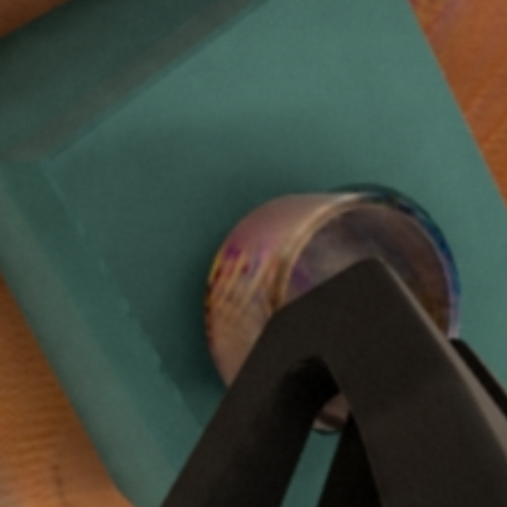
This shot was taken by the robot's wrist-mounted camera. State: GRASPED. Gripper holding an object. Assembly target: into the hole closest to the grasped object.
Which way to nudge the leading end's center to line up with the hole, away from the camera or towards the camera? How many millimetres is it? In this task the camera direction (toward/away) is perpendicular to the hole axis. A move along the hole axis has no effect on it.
Away, 13.6 mm
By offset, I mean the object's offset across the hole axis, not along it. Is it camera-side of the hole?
Yes.
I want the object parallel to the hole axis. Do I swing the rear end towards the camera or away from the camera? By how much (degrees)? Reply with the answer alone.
Towards, 0.2°
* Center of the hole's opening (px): [363, 313]
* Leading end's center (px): [300, 309]
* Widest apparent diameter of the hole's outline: 260 px
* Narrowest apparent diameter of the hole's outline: 204 px
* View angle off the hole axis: 38.7°
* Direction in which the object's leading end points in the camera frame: [-0.53, -0.05, 0.85]
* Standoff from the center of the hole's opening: 5.5 mm
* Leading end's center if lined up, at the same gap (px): [391, 315]
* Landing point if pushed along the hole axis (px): [273, 306]
